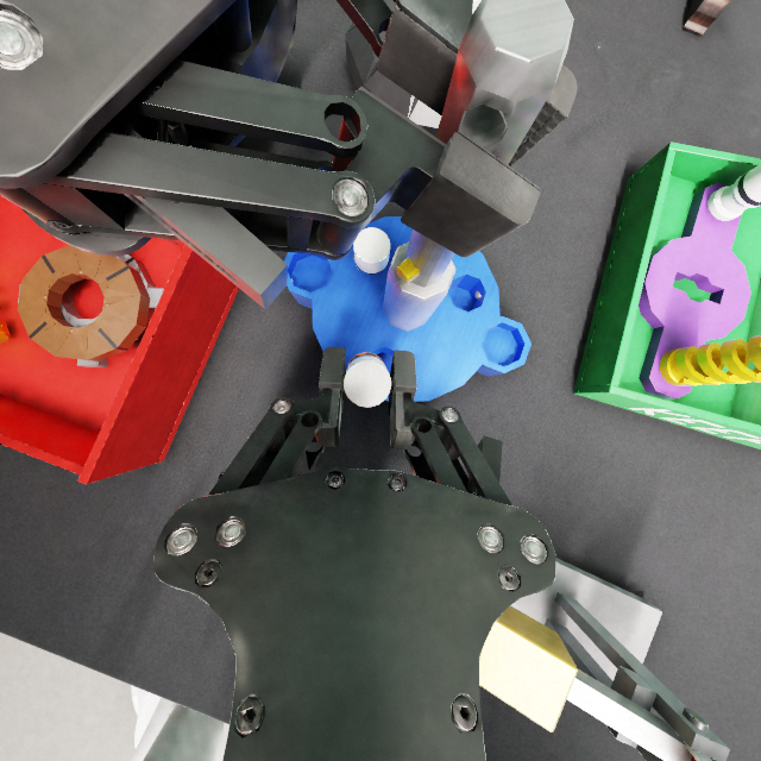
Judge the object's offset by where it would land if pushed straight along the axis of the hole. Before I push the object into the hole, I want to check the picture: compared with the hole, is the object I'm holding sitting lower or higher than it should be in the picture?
lower
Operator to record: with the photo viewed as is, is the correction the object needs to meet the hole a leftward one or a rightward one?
Rightward
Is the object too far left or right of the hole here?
left
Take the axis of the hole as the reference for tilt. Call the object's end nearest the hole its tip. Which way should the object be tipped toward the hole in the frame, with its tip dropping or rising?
dropping
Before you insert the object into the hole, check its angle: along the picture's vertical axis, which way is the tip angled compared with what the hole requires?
Up
